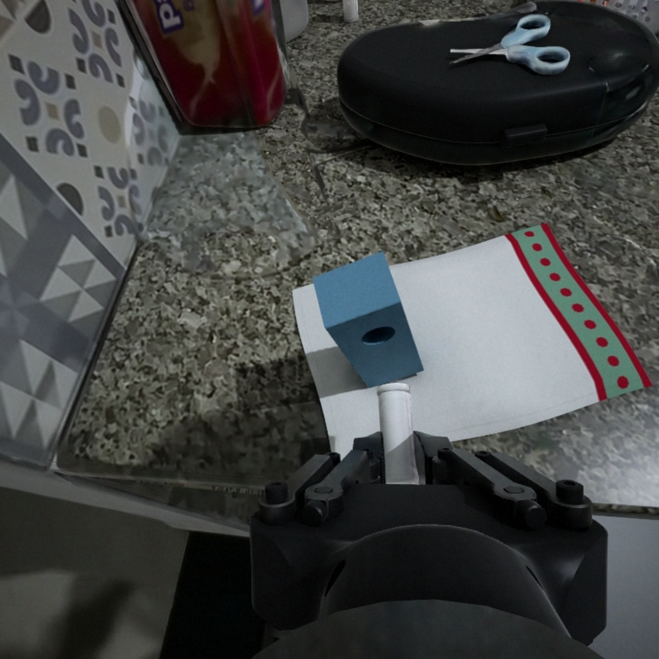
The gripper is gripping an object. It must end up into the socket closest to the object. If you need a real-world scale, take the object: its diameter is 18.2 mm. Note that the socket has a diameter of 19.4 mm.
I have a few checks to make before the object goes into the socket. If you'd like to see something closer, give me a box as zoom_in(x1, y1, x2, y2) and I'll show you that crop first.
zoom_in(270, 300, 500, 530)
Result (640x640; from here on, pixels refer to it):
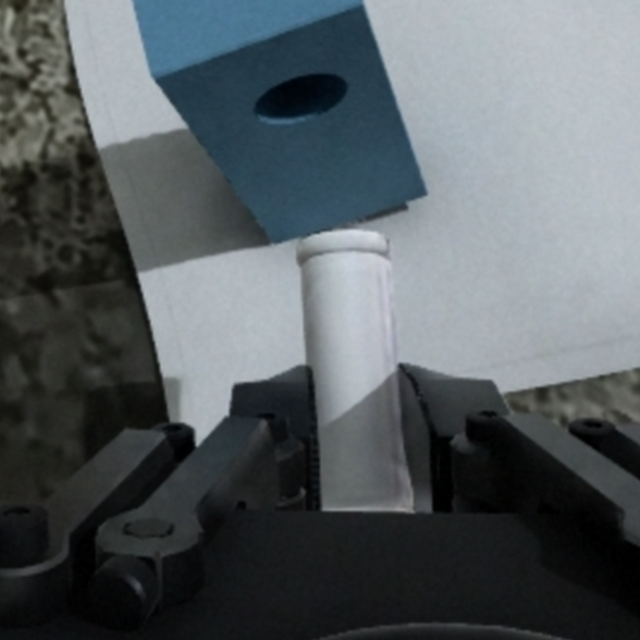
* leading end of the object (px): (343, 243)
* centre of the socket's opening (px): (300, 99)
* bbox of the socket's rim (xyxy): [253, 73, 347, 124]
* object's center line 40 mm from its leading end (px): (359, 459)
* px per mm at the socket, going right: 5.0
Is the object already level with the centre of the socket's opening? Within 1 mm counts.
no
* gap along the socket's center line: 29 mm
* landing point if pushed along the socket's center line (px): (302, 113)
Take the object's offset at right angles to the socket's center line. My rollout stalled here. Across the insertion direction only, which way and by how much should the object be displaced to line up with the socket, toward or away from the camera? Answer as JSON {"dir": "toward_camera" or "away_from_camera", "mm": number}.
{"dir": "toward_camera", "mm": 6}
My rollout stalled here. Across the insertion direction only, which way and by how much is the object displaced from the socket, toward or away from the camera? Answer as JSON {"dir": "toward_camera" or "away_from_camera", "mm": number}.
{"dir": "away_from_camera", "mm": 6}
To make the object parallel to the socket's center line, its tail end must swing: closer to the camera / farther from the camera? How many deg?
closer, 3 deg
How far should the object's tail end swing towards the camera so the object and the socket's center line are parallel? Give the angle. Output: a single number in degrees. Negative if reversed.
3
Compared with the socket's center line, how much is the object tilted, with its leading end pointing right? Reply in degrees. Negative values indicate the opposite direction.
13
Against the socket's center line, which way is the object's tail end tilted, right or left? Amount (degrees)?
left, 13 deg
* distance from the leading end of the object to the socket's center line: 6 mm
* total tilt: 13 deg
